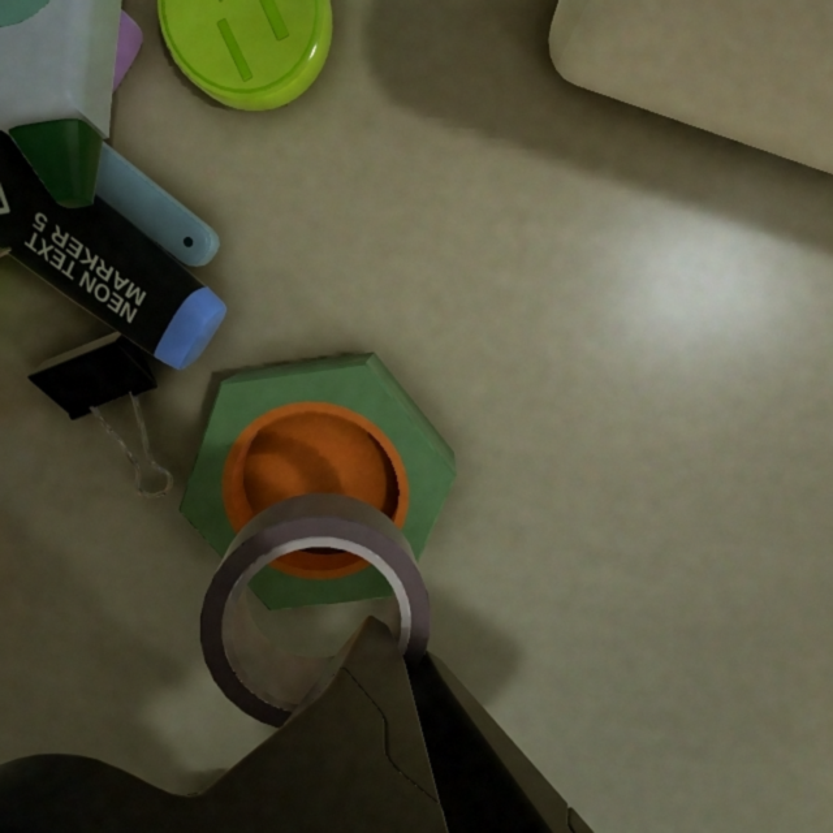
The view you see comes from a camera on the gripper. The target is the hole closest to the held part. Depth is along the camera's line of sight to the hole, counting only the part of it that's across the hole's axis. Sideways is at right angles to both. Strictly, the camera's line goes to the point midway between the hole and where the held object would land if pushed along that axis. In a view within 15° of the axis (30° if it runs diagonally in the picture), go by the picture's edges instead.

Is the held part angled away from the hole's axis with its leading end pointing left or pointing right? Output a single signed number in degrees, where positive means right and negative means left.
-6
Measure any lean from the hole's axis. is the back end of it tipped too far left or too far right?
right
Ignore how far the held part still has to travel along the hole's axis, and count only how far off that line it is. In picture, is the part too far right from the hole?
Yes
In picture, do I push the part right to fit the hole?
No
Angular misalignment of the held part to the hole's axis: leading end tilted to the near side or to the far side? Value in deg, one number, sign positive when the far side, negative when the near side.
9
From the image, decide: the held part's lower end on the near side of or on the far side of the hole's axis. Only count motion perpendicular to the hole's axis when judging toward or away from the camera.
Far side
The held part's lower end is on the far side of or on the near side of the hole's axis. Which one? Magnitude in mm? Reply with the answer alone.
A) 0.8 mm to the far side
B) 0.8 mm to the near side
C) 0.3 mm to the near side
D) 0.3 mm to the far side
A
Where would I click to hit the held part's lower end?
[320, 589]
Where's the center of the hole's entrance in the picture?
[315, 493]
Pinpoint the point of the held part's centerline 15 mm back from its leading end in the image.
[318, 627]
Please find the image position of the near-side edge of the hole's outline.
[348, 419]
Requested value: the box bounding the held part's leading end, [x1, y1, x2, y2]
[218, 492, 418, 682]
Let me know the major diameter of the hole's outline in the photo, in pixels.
169 px
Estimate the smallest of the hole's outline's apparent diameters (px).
157 px
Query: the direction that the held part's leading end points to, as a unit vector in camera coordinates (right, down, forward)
[-0.13, -0.12, 0.98]
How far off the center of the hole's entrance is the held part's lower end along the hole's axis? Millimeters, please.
37.5 mm
